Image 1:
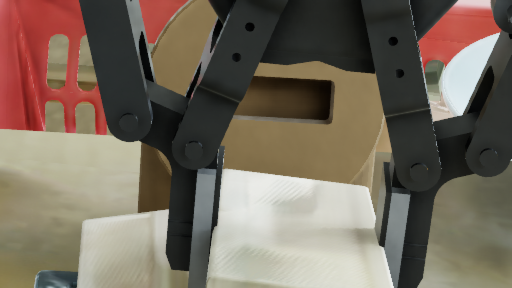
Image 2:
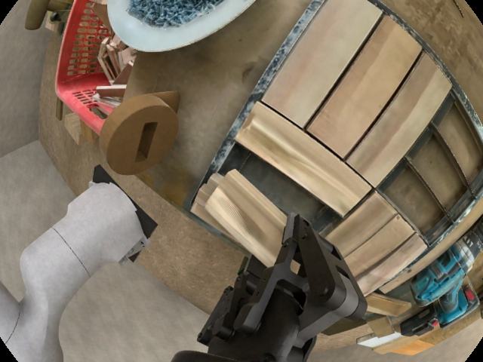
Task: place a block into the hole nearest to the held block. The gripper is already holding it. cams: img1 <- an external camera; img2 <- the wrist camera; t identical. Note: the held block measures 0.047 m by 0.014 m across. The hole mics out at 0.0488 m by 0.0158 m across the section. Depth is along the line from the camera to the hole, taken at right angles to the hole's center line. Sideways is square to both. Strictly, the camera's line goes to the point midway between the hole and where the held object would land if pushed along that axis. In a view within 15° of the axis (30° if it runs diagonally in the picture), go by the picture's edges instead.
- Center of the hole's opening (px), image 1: [265, 98]
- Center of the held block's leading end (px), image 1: [292, 198]
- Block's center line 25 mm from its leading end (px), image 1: [293, 214]
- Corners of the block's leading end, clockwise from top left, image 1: [220, 167], [369, 186], [363, 229], [215, 211]
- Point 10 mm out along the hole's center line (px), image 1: [266, 101]
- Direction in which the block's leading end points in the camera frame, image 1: [0.01, -0.17, 0.99]
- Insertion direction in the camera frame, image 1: [-0.04, -0.11, 0.99]
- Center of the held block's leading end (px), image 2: [218, 188]
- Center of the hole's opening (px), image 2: [145, 143]
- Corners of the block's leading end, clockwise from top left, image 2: [227, 171], [235, 168], [210, 202], [202, 207]
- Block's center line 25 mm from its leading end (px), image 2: [238, 207]
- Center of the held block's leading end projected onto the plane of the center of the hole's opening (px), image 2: [165, 135]
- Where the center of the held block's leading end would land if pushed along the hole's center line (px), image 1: [278, 166]
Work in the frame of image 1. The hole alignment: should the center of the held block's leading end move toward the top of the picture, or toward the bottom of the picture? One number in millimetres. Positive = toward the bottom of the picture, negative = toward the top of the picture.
-24
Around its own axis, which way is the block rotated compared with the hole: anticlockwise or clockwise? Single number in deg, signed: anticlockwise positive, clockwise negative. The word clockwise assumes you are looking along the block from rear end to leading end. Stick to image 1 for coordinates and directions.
-3.7
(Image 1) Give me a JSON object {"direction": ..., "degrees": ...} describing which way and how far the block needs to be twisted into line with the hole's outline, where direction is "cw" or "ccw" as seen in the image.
{"direction": "ccw", "degrees": 3.7}
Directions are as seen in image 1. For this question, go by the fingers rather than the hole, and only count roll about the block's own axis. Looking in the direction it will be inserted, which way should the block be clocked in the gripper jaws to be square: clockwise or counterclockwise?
Counterclockwise
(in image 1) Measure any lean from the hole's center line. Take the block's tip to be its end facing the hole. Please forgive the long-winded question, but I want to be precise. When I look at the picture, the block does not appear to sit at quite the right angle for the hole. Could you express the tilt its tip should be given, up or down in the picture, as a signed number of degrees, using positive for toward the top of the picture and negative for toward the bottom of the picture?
-3.3°
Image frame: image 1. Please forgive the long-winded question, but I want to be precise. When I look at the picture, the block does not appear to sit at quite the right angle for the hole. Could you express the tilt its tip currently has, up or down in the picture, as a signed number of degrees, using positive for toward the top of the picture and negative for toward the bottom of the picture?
+3.3°
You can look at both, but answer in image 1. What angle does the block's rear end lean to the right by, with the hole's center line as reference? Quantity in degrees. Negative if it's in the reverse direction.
-2.6
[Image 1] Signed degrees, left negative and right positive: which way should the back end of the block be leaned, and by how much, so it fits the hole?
+2.6°
